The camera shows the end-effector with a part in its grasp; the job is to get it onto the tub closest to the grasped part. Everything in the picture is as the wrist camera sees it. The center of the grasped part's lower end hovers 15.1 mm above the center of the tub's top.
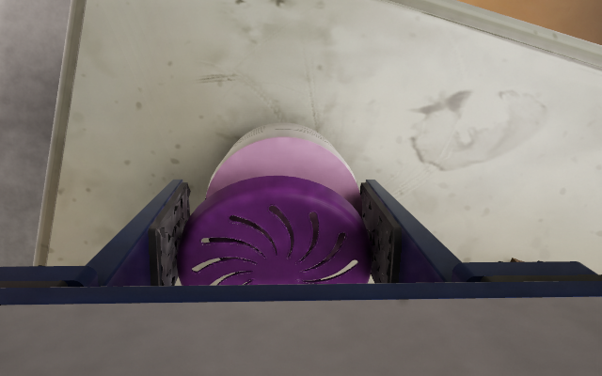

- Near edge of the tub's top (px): [284, 136]
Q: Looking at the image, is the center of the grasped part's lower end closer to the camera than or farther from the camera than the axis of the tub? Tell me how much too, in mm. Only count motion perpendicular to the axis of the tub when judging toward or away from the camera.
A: 8.9 mm farther
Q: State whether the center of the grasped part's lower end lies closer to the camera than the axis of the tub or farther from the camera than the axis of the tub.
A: Farther
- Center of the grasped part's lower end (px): [275, 256]
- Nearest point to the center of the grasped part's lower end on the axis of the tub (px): [284, 231]
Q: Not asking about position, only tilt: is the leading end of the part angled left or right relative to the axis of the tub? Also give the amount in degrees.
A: 1 degree left
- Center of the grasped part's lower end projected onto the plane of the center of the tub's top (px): [276, 239]
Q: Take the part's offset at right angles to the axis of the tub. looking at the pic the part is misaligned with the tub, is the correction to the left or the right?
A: to the right
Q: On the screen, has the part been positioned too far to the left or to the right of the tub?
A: It has been positioned too far to the left.
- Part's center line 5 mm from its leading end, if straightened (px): [275, 262]
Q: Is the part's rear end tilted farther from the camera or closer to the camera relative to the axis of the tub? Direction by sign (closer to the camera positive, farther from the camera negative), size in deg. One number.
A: -17
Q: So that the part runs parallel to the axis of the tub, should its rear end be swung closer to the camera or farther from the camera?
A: Closer
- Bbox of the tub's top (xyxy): [203, 138, 362, 288]
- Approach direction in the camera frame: [-0.04, -0.26, 0.96]
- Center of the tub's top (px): [283, 216]
